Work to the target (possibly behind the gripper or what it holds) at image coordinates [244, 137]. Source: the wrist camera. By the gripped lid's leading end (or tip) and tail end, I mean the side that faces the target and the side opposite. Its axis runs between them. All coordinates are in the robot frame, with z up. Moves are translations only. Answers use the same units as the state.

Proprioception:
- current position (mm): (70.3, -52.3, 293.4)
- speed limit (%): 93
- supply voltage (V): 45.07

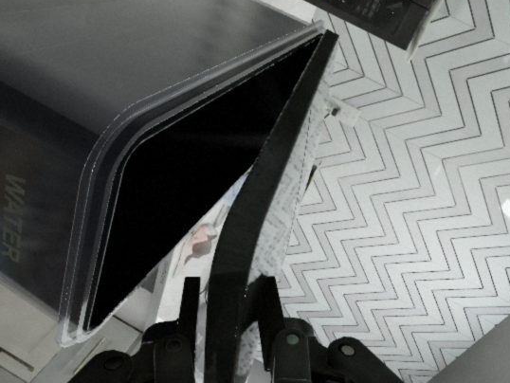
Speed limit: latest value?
93%

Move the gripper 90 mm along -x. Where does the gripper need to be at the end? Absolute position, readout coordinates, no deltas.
(-19.7, -52.3, 293.4)
